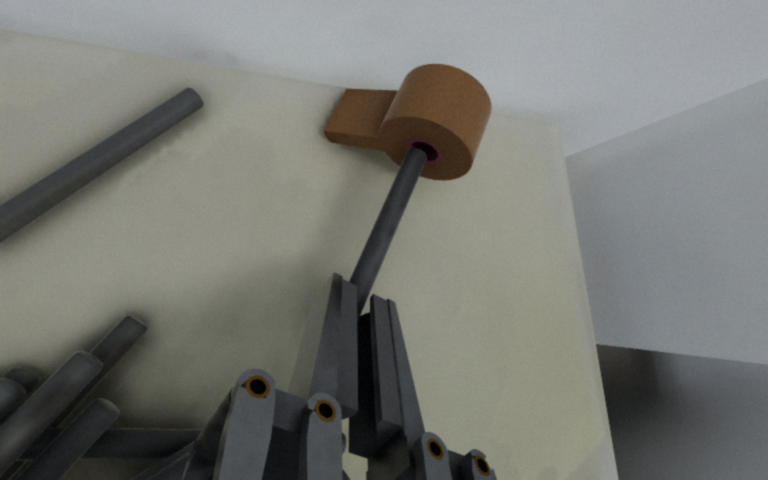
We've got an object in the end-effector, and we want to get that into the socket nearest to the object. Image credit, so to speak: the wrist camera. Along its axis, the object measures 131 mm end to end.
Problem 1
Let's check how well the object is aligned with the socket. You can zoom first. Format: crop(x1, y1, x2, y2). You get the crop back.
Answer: crop(370, 120, 480, 230)
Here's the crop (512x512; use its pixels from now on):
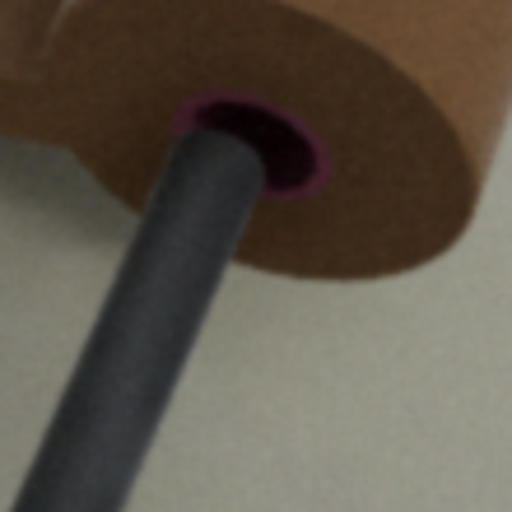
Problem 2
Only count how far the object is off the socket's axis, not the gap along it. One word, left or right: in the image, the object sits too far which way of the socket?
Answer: left
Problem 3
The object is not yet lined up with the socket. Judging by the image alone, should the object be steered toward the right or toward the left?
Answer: Toward the right
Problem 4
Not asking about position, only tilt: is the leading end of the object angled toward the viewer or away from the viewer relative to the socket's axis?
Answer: Toward
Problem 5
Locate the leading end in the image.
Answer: (222, 152)
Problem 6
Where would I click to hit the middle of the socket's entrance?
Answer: (250, 147)
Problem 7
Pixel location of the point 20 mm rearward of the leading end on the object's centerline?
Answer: (157, 303)
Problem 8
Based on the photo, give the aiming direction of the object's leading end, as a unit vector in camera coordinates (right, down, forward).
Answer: [0.38, -0.88, 0.28]
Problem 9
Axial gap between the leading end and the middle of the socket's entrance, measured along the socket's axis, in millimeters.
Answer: 1.9 mm
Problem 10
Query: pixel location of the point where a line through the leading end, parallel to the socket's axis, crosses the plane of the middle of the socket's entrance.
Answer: (228, 139)
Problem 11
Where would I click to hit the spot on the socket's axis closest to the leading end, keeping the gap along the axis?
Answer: (245, 161)
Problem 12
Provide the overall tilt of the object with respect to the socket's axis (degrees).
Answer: 2 deg
